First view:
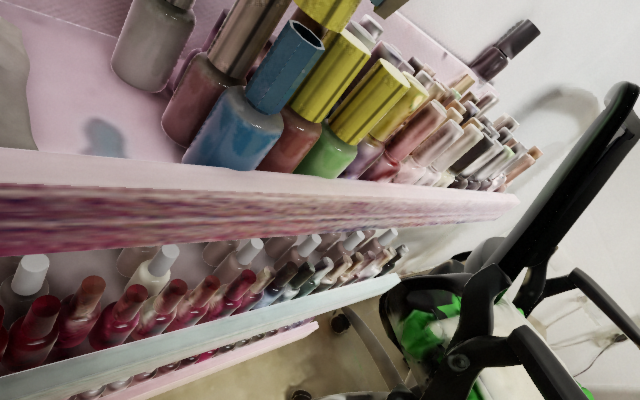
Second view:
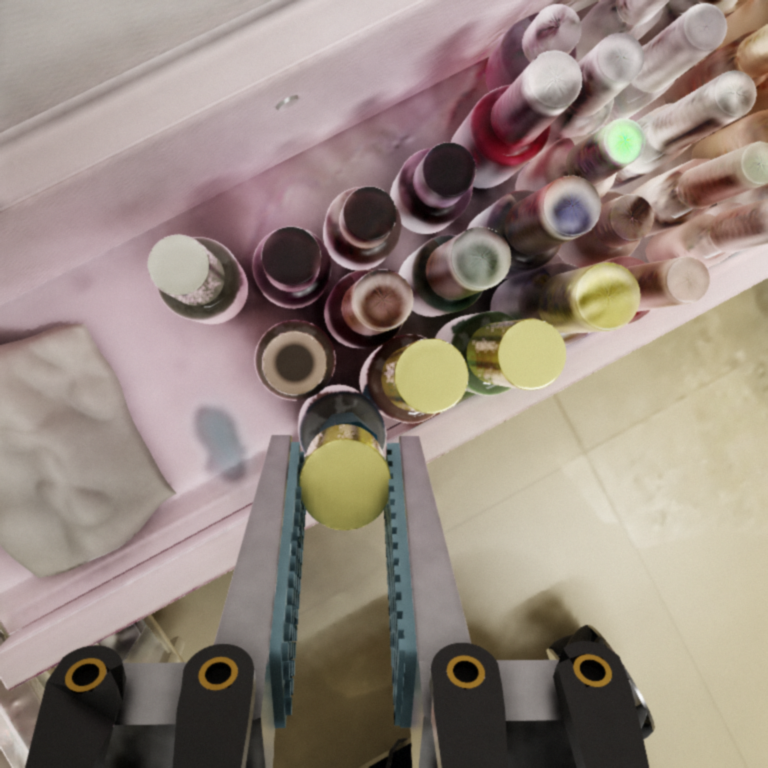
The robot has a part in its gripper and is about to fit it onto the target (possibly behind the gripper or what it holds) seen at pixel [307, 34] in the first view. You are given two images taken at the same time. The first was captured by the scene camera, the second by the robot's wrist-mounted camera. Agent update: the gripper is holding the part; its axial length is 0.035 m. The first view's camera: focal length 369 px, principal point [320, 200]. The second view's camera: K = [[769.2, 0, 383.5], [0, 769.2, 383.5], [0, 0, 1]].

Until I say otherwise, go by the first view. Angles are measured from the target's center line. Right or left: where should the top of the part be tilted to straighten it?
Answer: right

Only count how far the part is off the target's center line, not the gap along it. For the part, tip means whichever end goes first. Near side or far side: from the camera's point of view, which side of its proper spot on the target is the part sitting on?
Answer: Near side

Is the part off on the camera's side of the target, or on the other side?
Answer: the camera's side

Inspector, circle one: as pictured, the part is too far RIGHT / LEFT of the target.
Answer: Left

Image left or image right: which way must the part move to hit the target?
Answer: Image right

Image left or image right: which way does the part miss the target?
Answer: Image left
